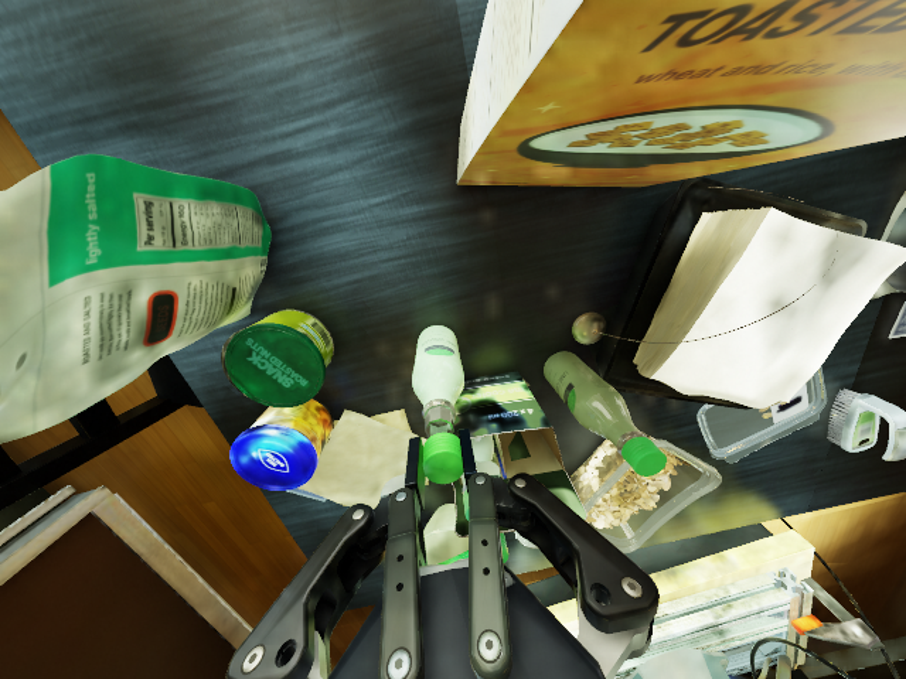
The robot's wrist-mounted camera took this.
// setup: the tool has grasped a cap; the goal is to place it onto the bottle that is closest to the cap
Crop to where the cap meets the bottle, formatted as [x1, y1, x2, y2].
[360, 400, 510, 550]
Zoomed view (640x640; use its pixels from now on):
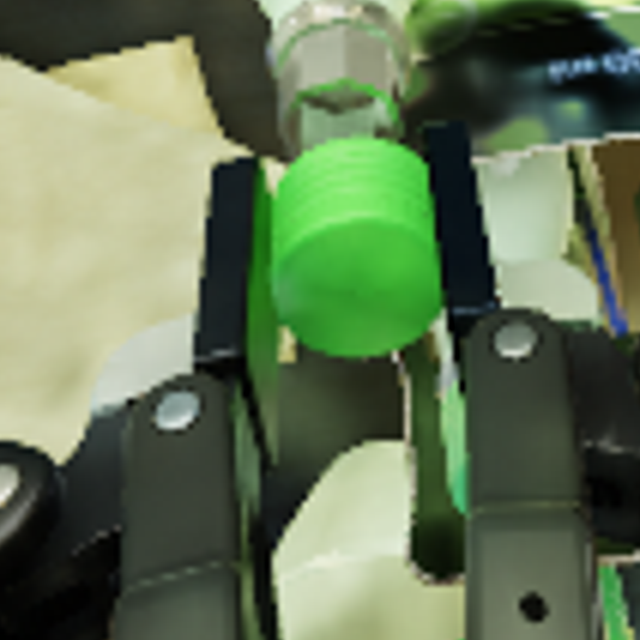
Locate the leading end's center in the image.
(357, 200)
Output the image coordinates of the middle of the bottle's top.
(341, 130)
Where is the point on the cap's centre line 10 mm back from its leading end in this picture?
(358, 249)
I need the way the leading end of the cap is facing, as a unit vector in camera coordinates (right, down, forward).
[-0.06, -0.34, 0.94]
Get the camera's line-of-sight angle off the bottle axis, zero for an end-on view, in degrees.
39
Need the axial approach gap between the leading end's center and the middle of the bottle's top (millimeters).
13.5
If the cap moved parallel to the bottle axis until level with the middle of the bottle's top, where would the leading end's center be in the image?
(354, 140)
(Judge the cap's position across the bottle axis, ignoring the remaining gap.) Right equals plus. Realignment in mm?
-2.1 mm
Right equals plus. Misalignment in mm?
2.1 mm
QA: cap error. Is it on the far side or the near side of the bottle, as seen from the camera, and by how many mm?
Far side, 2.2 mm
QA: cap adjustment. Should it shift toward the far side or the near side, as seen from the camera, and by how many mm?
Near side, 2.2 mm
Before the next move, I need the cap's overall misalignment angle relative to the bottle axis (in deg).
1
